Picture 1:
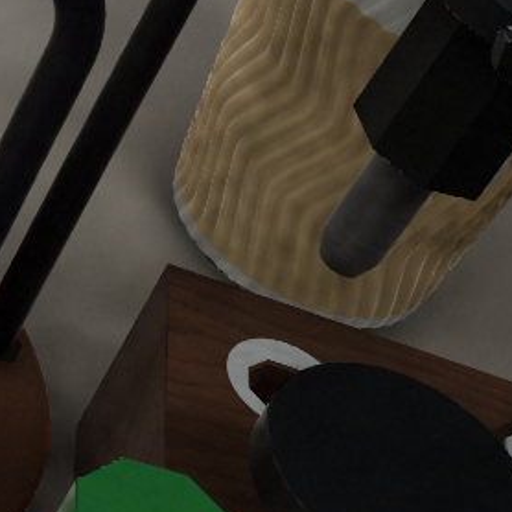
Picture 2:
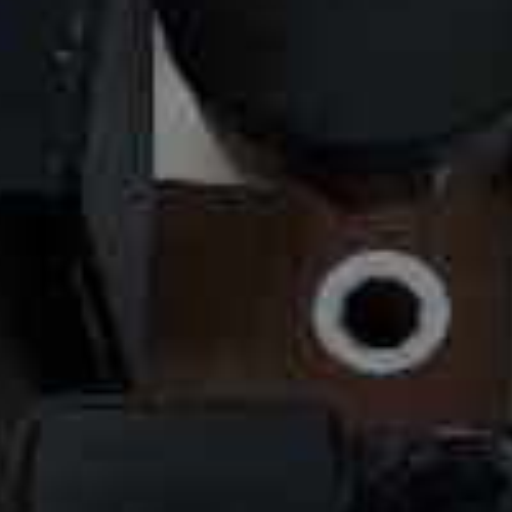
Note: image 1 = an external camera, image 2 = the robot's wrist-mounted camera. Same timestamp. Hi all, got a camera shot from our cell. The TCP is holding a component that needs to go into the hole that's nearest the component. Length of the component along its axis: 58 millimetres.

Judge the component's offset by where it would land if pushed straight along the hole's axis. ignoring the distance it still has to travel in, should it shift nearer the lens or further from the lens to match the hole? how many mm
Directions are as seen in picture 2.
nearer the lens, 4.3 mm

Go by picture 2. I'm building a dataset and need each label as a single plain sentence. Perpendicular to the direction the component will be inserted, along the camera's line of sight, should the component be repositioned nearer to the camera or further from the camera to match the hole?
It should be repositioned nearer to the camera.

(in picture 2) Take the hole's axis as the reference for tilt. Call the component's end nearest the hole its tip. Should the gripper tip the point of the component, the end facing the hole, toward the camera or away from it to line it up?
Toward the camera

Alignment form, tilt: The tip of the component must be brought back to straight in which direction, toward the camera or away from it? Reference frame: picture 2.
The tip must be brought back 4° toward the camera.
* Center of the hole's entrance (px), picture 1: (286, 385)
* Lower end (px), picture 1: (339, 261)
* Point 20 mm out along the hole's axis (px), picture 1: (343, 293)
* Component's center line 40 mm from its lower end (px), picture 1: (483, 61)
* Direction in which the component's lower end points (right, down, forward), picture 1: [-0.52, 0.68, 0.51]
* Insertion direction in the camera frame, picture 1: [-0.45, 0.70, 0.56]
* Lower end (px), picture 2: (366, 202)
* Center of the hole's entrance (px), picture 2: (381, 310)
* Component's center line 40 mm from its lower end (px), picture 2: (371, 46)
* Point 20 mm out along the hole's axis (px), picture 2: (383, 255)
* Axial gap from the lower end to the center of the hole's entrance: 2.73 cm
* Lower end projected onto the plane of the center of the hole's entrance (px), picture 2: (366, 284)
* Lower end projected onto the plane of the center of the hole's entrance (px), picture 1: (261, 388)

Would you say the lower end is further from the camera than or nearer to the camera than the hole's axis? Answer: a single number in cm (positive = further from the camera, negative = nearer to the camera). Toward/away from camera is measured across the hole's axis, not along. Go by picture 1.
-0.40

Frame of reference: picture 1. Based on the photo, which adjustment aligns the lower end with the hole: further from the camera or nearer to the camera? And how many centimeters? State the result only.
Further, 0.40 cm
